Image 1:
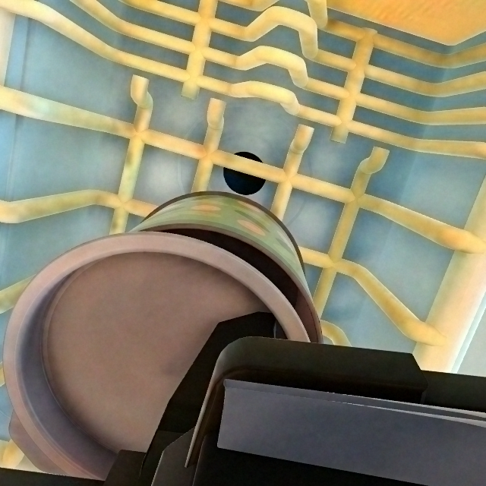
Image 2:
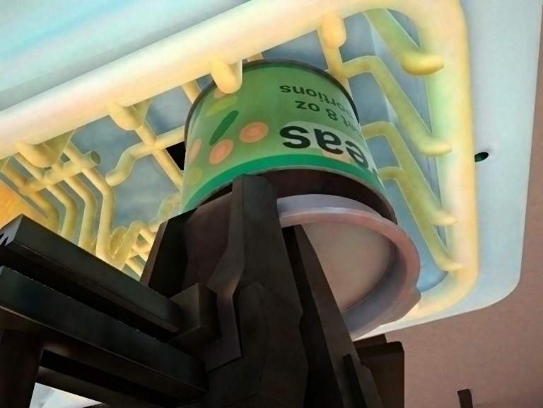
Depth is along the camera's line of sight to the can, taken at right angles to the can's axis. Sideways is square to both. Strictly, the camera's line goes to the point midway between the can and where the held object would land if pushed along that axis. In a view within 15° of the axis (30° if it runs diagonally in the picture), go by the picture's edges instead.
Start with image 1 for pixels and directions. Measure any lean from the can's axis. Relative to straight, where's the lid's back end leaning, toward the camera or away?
It's leaning away from the camera.
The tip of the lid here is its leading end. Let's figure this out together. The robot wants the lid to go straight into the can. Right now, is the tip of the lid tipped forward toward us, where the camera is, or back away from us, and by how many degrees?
Forward toward us, 4 degrees.
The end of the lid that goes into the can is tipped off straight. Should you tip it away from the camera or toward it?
away
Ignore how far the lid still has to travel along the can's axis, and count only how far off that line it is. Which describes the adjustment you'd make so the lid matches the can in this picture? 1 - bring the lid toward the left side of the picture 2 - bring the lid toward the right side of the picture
2
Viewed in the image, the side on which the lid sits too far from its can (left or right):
Left
